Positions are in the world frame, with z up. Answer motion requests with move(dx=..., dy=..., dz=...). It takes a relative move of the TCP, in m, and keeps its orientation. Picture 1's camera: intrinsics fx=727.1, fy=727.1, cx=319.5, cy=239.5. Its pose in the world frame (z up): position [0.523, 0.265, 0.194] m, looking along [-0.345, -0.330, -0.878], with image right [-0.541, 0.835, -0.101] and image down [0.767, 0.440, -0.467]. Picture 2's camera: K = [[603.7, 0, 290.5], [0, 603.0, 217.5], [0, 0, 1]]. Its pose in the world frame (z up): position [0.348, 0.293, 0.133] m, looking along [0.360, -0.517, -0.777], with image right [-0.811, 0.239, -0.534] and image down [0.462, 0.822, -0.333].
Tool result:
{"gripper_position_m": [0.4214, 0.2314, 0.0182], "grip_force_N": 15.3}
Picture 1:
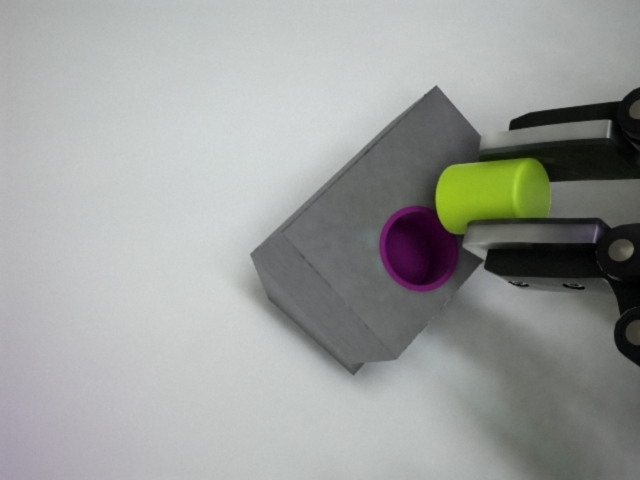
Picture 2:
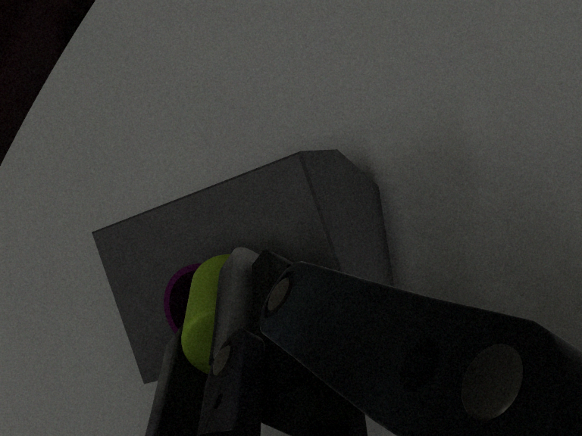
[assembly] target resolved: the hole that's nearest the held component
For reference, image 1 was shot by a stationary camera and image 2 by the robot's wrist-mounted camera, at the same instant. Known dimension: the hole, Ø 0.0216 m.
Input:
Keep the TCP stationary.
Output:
move(dx=0.0000, dy=0.0000, dz=0.0000)
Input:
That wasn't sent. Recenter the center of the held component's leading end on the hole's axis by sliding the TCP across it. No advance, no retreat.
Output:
move(dx=0.0149, dy=0.0011, dz=-0.0006)
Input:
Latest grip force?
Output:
15.3 N
